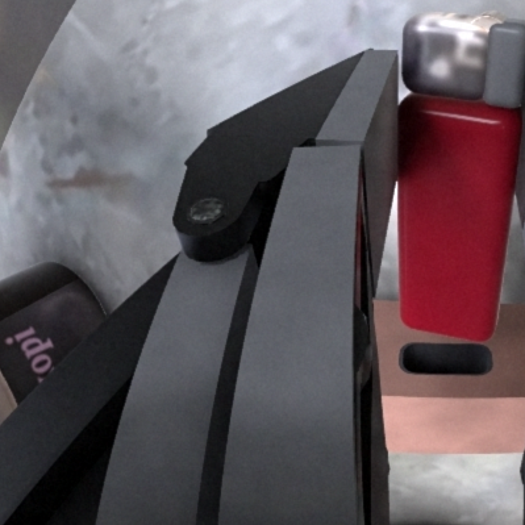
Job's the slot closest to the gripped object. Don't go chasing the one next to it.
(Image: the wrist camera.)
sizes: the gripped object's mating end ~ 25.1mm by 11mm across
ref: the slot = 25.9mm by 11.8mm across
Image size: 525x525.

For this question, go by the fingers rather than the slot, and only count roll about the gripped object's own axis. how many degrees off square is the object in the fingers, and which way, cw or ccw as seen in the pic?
13° cw
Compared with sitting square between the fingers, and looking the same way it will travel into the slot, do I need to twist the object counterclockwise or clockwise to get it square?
counterclockwise
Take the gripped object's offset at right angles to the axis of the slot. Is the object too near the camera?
Yes
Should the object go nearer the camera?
No
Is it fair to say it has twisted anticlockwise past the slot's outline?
No
